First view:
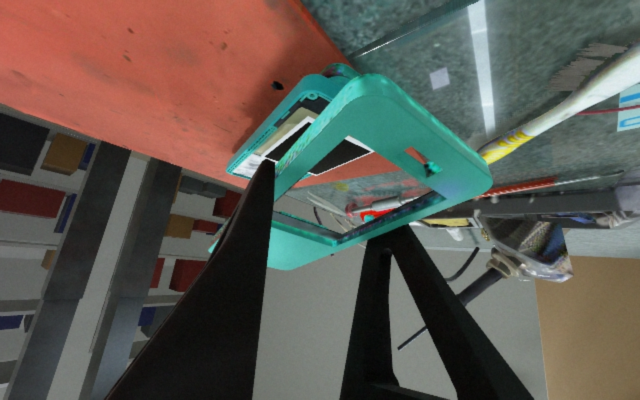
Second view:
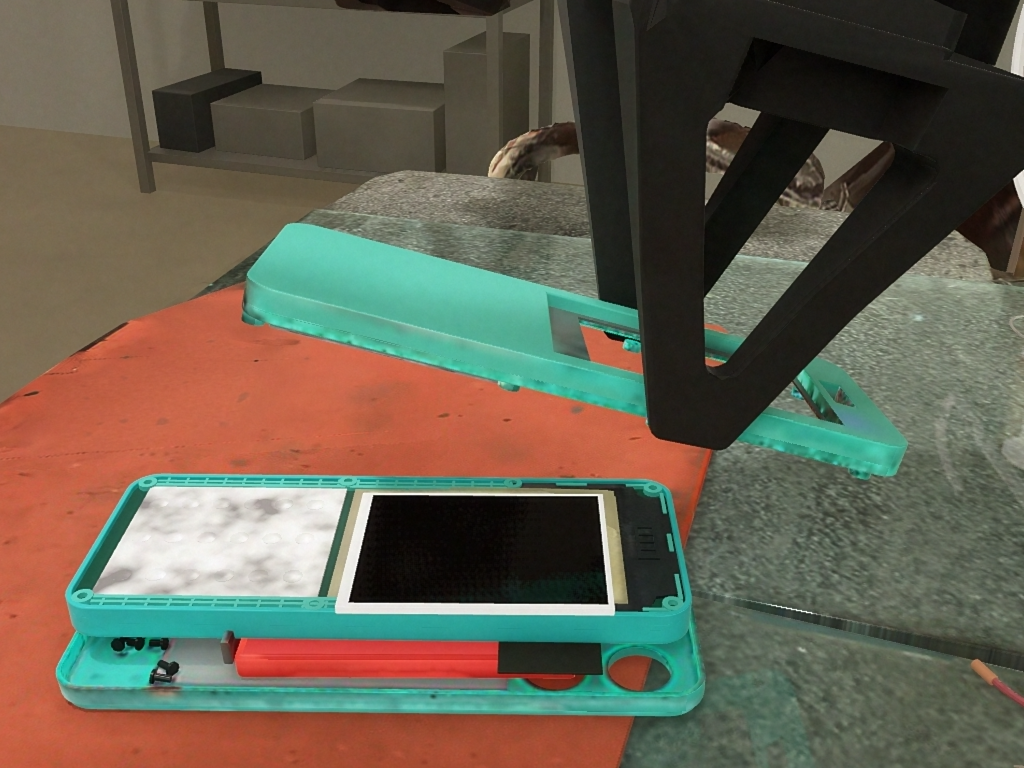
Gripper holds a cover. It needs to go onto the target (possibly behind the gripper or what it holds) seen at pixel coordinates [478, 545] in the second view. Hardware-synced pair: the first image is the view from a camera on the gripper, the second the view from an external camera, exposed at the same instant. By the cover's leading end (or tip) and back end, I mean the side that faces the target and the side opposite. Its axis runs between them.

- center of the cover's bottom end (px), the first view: [302, 213]
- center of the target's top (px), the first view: [312, 154]
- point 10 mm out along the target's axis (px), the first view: [310, 171]
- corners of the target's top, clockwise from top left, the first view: [260, 157], [307, 119], [375, 151], [316, 176]
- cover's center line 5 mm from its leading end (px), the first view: [301, 223]
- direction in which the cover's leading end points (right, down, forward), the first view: [0.06, -0.85, 0.52]
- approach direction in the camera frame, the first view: [0.11, -0.96, 0.25]
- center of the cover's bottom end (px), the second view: [558, 363]
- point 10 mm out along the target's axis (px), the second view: [478, 504]
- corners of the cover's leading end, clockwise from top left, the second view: [286, 258], [801, 390], [874, 486], [237, 328]
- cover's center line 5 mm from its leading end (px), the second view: [565, 341]
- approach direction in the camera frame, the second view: [0.00, 0.89, 0.46]
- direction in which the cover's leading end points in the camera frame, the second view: [-0.26, 0.91, 0.33]
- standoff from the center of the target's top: 36.9 mm
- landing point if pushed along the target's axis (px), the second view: [555, 516]
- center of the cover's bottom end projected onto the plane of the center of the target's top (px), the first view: [312, 137]

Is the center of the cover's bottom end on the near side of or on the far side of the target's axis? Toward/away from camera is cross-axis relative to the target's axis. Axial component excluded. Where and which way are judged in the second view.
far side

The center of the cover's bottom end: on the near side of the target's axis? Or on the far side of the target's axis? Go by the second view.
far side

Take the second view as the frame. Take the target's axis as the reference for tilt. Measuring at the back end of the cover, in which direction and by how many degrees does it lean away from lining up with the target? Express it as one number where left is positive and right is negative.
-15°

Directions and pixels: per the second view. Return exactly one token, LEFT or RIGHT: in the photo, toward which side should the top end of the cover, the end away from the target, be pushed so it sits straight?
LEFT

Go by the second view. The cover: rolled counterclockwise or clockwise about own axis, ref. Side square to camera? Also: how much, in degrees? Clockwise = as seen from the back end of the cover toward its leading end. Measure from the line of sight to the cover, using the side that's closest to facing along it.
counterclockwise, 9 degrees

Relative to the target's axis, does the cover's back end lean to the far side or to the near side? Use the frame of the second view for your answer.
far side

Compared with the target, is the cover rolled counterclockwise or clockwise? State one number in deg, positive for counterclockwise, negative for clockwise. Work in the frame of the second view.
1

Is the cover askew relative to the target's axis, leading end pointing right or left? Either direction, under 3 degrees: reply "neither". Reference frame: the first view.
neither

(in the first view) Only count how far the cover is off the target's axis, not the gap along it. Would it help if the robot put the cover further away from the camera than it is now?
Yes

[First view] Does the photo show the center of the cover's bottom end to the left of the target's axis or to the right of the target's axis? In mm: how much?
left, 1.5 mm

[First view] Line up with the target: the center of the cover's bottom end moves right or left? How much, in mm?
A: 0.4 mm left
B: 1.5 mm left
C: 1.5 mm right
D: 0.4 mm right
C
